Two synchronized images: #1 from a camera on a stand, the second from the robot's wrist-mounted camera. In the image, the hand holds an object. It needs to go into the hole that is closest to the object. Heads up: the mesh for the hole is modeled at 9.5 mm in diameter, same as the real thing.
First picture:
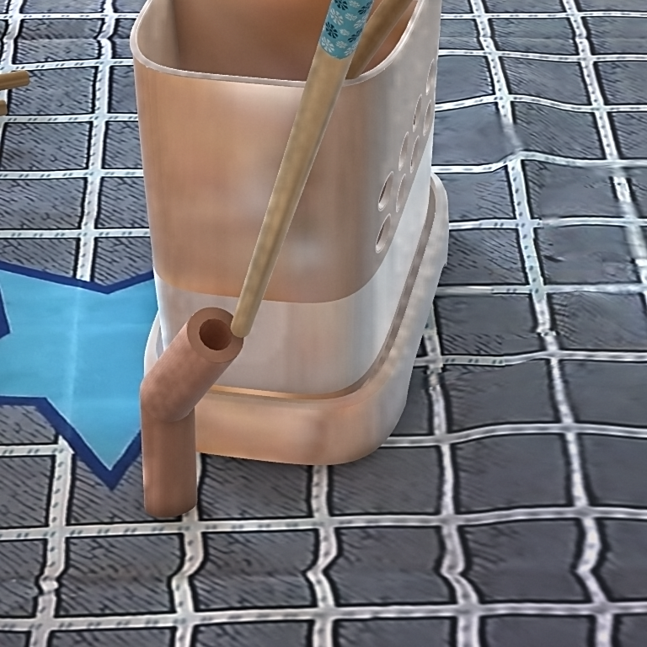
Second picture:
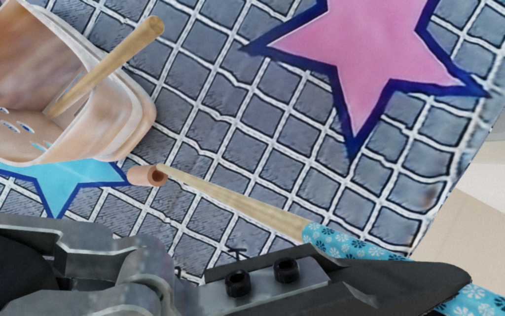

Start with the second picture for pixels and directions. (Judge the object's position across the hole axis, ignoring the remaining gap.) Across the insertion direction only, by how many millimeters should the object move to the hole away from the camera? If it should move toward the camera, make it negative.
-1 mm

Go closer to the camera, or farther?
Closer.

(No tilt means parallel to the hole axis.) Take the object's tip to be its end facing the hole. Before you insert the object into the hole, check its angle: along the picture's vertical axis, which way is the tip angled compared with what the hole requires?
Up

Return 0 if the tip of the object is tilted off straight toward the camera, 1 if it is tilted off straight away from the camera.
1

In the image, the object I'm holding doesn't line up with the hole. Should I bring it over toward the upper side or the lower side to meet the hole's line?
lower

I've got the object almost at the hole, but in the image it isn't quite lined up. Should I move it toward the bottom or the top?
bottom
